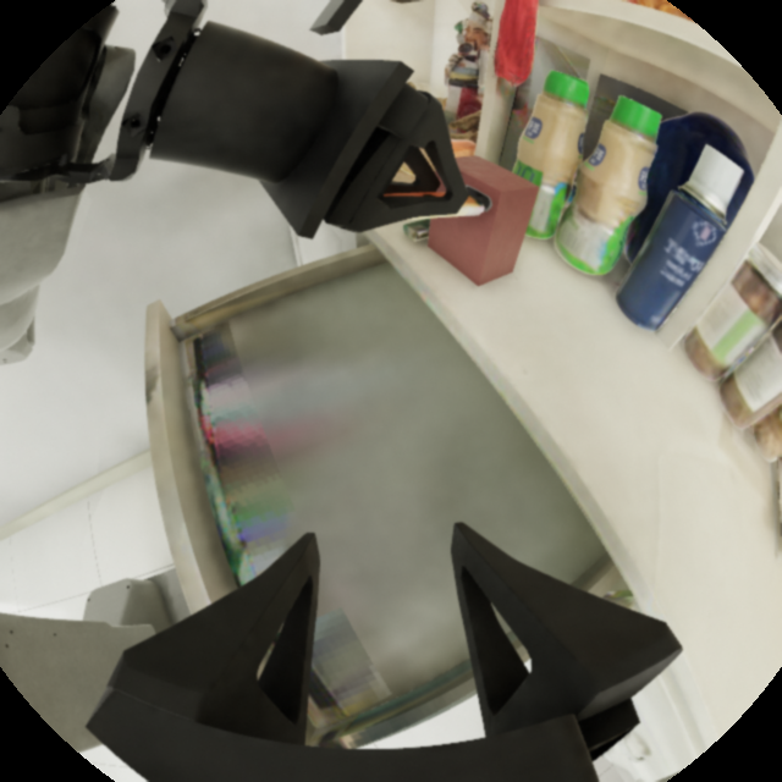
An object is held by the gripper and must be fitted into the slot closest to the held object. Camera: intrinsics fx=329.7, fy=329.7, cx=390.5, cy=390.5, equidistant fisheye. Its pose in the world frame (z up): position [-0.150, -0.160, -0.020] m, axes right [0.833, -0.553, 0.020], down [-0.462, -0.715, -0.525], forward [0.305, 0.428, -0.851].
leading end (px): [472, 203]
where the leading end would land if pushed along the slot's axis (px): [478, 202]
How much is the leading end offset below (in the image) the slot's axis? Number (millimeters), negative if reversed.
3.3
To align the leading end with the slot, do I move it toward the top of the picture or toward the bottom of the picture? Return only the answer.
up
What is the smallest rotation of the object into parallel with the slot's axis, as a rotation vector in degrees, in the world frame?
[0, -9, 1]
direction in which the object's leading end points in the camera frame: [0.83, -0.36, 0.43]
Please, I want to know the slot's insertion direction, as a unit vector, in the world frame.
[1.00, 0.00, 0.00]
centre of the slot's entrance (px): [476, 198]
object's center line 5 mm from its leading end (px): [467, 203]
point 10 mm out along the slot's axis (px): [466, 200]
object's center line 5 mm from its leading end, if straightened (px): [467, 205]
